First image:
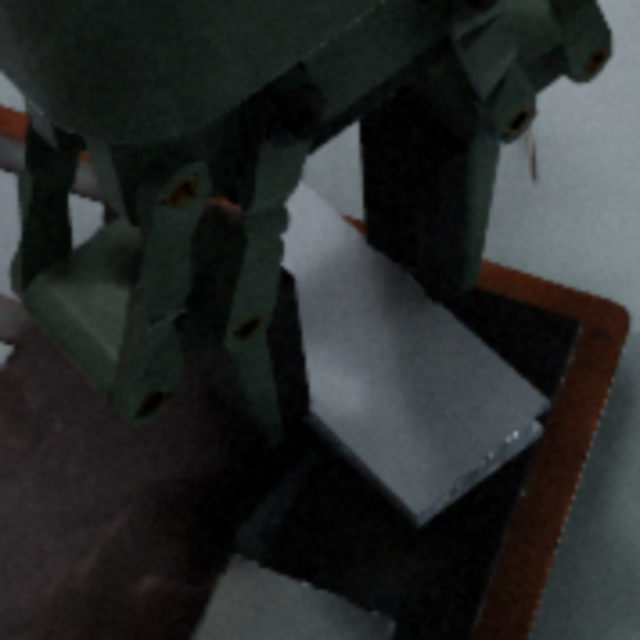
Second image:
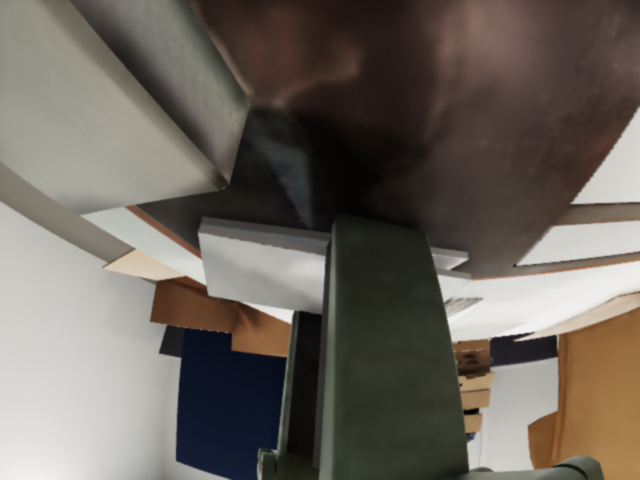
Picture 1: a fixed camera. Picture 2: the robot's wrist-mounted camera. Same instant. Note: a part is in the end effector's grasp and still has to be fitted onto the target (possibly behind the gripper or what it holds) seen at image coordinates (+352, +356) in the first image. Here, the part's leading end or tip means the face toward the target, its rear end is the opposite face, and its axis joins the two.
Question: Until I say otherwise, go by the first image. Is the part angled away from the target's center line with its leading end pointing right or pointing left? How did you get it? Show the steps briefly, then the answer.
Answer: Leading end at (353, 338)
10 mm back along its center line: (351, 312)
If it were straight, that would be at (357, 305)
The difference has a component of 5.4 px left
At about 5.07 px/mm, that's 5.4 / 5.07 = 1.1 mm
Its rear end leans asin(1.1 / 10) = 6° that way, so its leading end points right
Answer: Right
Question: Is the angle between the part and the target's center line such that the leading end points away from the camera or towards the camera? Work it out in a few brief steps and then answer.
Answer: If it were straight, the part would be seen about 42° from end-on
It's seen about 31° from end-on
Its rear end leans 42 - 31 = 11° towards the camera, so its leading end points away from the camera
Answer: Away
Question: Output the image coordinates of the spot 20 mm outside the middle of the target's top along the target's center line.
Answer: (360, 289)
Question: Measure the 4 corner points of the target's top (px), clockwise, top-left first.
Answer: (170, 290), (297, 218), (546, 427), (419, 523)
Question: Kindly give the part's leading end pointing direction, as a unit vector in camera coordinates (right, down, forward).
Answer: [0.07, 0.59, 0.81]
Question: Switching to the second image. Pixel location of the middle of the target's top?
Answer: (333, 266)
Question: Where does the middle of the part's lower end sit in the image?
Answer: (332, 285)
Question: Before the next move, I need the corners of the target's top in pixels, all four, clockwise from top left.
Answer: (199, 224), (470, 259), (413, 289), (214, 269)
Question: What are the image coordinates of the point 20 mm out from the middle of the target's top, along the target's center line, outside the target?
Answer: (331, 332)
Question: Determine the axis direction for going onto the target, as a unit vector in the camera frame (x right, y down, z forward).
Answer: [0.04, -0.91, 0.41]
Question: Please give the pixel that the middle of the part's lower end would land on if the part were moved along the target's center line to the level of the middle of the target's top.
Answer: (332, 265)
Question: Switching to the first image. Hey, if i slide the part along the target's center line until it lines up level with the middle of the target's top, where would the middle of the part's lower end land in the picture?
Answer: (351, 358)
